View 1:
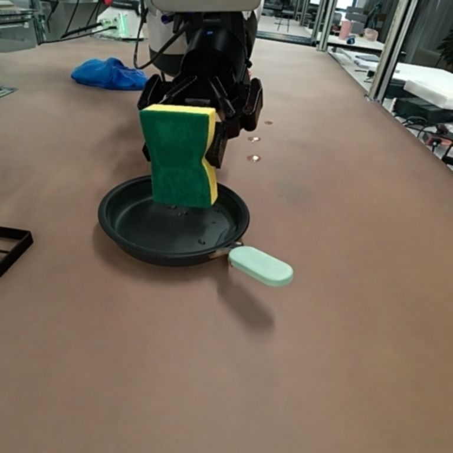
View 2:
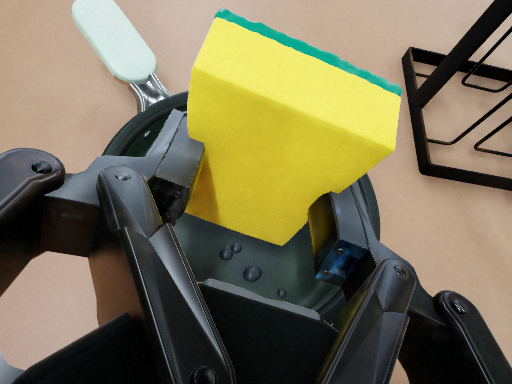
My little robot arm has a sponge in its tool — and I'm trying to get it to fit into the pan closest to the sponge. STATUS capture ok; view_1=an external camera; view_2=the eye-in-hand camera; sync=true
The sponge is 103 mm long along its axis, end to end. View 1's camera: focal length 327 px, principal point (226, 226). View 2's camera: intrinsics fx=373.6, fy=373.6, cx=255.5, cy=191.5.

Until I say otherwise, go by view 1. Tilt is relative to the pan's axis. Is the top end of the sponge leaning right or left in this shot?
Left.

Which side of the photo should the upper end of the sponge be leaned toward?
The right.

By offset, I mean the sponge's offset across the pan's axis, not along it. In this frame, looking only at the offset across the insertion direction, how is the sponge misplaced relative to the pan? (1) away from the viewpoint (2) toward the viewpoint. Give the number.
1

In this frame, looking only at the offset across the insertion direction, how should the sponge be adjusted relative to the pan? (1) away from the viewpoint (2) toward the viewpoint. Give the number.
2

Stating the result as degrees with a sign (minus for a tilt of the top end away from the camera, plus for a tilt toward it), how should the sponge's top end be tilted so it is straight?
+3°

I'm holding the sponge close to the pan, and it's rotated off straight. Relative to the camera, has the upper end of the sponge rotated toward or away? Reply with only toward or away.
away
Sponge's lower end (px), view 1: (182, 200)
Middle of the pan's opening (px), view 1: (177, 207)
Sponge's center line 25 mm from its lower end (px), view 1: (180, 180)
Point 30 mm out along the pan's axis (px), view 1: (177, 184)
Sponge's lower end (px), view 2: (236, 207)
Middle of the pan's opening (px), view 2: (243, 194)
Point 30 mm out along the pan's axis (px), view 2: (253, 167)
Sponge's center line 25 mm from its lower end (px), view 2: (249, 187)
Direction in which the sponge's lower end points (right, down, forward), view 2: [-0.30, 0.42, 0.85]
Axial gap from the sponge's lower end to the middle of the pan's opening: 3.4 mm
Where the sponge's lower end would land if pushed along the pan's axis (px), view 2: (235, 209)
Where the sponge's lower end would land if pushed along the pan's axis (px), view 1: (182, 203)
